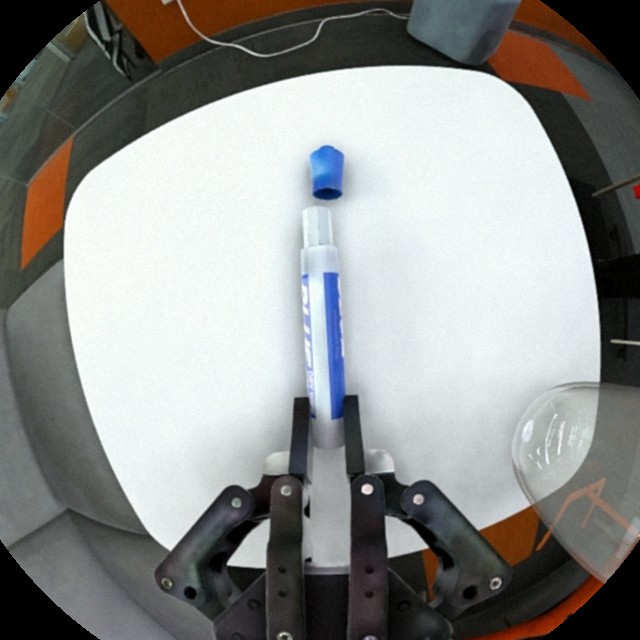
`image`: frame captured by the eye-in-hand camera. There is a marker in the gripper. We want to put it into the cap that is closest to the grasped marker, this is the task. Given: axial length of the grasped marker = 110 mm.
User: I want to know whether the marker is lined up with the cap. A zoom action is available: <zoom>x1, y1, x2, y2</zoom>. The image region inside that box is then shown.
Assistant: <zoom>250, 140, 410, 300</zoom>
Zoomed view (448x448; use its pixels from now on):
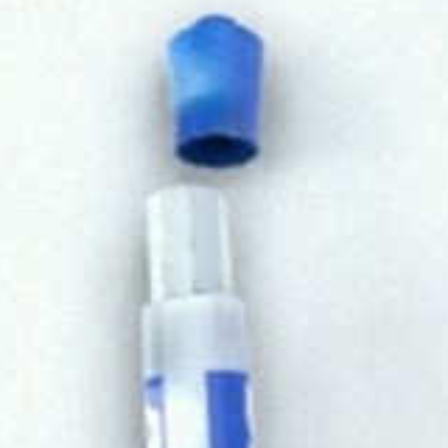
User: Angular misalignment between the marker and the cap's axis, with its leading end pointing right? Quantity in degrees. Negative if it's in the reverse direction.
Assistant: -3
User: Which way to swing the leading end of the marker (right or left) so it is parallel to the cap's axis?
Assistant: Right
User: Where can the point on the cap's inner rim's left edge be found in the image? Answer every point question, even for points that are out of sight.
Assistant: (177, 151)
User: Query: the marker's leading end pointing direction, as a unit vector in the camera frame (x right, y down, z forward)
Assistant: [-0.05, -1.00, -0.03]
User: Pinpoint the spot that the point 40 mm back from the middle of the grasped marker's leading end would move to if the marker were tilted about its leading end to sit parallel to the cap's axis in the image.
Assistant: (186, 436)
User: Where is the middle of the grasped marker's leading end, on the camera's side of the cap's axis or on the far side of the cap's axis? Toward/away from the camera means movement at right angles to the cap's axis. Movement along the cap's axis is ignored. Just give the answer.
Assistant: Camera's side
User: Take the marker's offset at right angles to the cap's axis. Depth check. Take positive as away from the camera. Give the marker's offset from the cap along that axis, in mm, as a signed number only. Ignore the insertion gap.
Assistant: -9.2
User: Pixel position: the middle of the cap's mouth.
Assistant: (216, 151)
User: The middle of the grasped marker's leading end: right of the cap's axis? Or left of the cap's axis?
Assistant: Left
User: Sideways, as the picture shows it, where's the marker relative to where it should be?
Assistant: Too far left
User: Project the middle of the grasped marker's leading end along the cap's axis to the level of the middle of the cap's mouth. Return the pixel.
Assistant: (186, 129)
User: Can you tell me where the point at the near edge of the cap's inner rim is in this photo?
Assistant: (217, 134)
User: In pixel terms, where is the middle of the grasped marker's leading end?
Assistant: (186, 199)
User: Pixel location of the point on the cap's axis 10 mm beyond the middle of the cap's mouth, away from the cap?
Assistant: (217, 200)
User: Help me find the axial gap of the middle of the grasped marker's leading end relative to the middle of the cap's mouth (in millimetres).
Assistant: 13.4 mm
